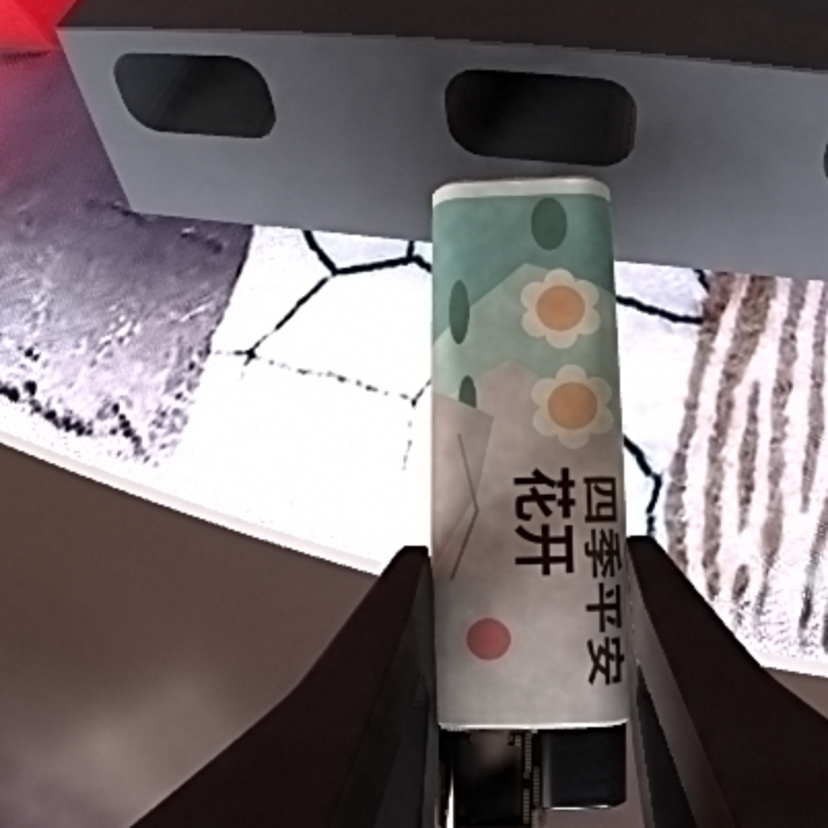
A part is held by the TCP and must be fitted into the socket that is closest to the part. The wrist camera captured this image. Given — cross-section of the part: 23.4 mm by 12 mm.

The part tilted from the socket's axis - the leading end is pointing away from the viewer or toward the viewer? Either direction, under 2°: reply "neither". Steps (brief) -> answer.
If it were straight, the part would be seen about 47° from end-on
It's seen about 67° from end-on
Its back end leans 67 - 47 = 20° away from the viewer, so its leading end points toward the viewer
Answer: Toward
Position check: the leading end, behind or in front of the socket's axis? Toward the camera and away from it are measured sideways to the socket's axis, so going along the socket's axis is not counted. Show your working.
Leading end at x=521, y=194, socket at x=540, y=119
Gap along the axis ≈ 18.4 mm
Pushed straight in, it lands at x=540, y=105
Its miss has a component of 13.3 px toward the viewer
Scale that way ≈ 5.05 px/mm
Offset = 13.3 / 5.05 = 2.6 mm
Answer: In front
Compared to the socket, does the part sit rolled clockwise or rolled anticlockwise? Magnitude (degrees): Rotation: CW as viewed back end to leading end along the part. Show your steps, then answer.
Across its leading end, its midline runs from x=434, y=197 to x=608, y=191
Matched to the socket, that would run from x=434, y=198 to x=608, y=190
So it's rolled about 1° clockwise
Answer: Clockwise, 1°
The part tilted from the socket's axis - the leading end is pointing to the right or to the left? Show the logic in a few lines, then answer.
Leading end at x=521, y=194
50 mm back along its center line: x=530, y=579
If it were straight, that would be at x=444, y=541
The difference has a component of 98.8 px to the right
At about 9.0 px/mm, that's 98.8 / 9.0 = 11.0 mm
Its back end leans asin(11.0 / 50) = 13° that way, so its leading end points to the left
Answer: Left
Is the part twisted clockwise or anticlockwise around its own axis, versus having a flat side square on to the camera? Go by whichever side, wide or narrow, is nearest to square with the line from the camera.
Anticlockwise
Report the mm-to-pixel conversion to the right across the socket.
6.7
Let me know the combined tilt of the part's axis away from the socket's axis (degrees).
23°
